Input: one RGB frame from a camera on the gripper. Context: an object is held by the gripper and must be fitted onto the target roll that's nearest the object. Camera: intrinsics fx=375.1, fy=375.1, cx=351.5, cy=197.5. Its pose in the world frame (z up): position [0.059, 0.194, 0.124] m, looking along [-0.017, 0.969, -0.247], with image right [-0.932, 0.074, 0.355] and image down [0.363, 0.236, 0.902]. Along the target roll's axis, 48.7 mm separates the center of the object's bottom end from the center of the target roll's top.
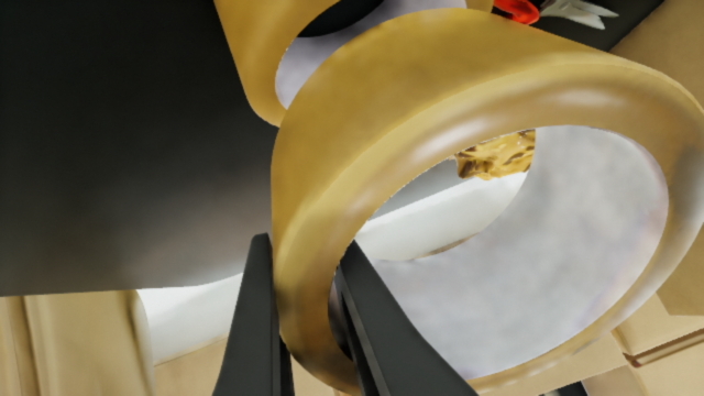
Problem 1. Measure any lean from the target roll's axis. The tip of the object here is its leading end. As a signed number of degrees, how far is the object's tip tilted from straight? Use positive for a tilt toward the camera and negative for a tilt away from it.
-39°
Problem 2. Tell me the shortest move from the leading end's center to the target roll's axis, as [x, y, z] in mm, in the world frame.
[-1.3, 9.2, 0.0]
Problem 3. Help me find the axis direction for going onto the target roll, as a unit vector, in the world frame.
[0.00, 0.00, -1.00]
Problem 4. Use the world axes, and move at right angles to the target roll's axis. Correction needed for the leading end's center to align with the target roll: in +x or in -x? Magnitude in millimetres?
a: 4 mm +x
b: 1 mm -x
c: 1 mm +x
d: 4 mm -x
b
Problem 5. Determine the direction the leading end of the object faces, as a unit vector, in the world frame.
[-0.04, 0.63, -0.77]
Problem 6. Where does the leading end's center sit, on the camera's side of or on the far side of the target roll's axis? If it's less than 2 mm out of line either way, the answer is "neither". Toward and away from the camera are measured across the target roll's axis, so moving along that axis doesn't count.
Camera's side
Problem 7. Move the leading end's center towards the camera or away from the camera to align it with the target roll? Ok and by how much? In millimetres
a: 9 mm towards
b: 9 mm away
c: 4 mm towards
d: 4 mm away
b
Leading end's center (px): [424, 174]
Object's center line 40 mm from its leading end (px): [483, 262]
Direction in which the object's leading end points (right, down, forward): [-0.19, -0.56, 0.81]
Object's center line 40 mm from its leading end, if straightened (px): [479, 295]
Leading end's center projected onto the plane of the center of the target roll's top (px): [368, 50]
